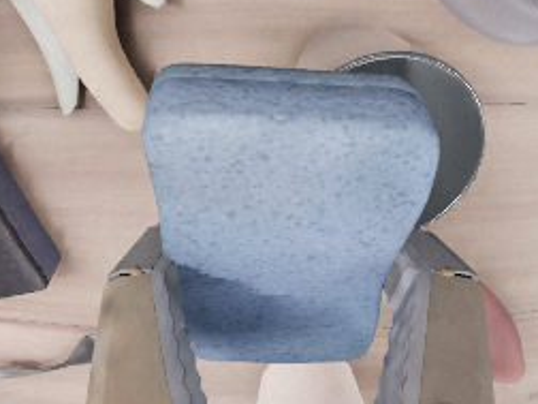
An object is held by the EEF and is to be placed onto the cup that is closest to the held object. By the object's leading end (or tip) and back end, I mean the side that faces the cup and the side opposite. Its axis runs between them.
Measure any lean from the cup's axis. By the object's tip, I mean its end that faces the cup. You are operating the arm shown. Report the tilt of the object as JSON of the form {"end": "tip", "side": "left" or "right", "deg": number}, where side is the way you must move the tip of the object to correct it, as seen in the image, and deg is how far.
{"end": "tip", "side": "left", "deg": 4}
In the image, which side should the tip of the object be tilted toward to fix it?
Left
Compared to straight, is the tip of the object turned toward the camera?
Yes
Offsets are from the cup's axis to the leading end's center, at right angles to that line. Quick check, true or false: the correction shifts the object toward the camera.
True
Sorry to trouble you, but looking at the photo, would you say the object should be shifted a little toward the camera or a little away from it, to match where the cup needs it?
toward
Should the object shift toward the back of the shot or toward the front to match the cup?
Toward the front
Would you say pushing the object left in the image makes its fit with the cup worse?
Yes
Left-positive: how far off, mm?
37 mm
